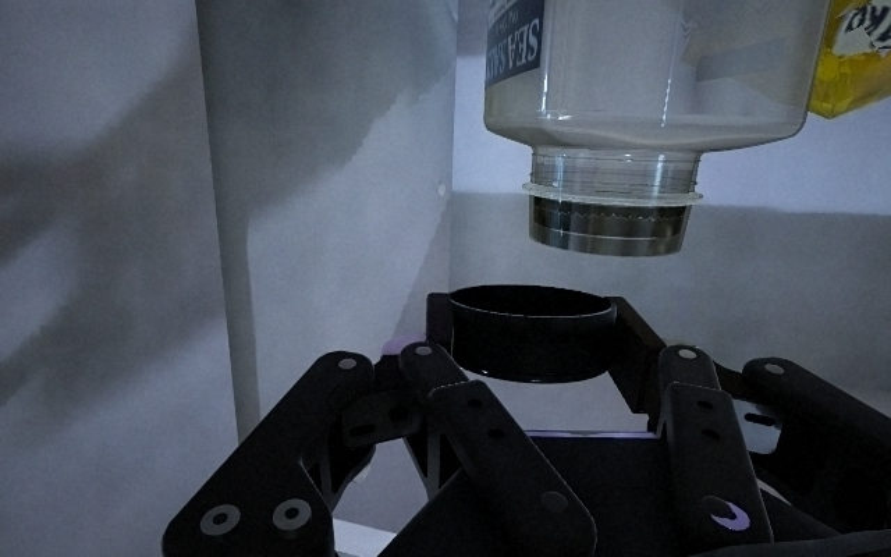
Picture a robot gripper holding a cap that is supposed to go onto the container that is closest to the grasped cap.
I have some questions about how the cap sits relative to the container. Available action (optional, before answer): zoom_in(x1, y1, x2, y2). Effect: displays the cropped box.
zoom_in(340, 60, 800, 520)
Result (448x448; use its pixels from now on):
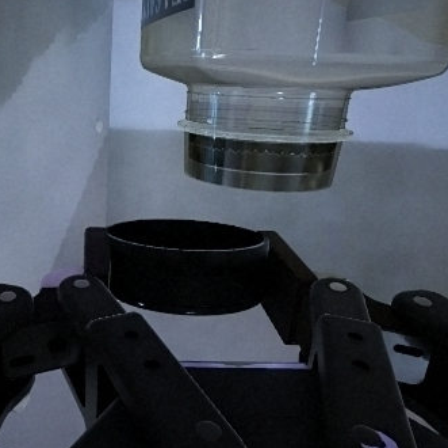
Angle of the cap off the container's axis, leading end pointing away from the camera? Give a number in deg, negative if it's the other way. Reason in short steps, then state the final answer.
Leading end at [183, 232]
10 mm back along its center line: [182, 261]
If it were straight, that would be at [181, 260]
The difference has a component of 1.3 px nearer to the camera
At about 1.08 px/mm, that's 1.3 / 1.08 = 1.2 mm
Its rear end leans asin(1.2 / 10) = 7° that way, so its leading end points further from the camera
Final answer: 7
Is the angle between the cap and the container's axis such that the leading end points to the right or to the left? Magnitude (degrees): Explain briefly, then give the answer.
Leading end at [183, 232]
10 mm back along its center line: [182, 261]
If it were straight, that would be at [181, 260]
The difference has a component of 1.1 px to the right
At about 2.97 px/mm, that's 1.1 / 2.97 = 0.4 mm
Its rear end leans asin(0.4 / 10) = 2° that way, so its leading end points to the left
Final answer: Left, 2°
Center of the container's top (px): [255, 176]
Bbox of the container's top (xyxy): [183, 163, 331, 192]
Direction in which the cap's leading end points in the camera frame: [0.02, -0.99, -0.16]
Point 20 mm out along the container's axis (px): [248, 231]
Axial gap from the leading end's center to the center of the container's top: 18.0 mm
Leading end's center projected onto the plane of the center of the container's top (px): [187, 179]
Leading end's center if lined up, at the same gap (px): [249, 225]
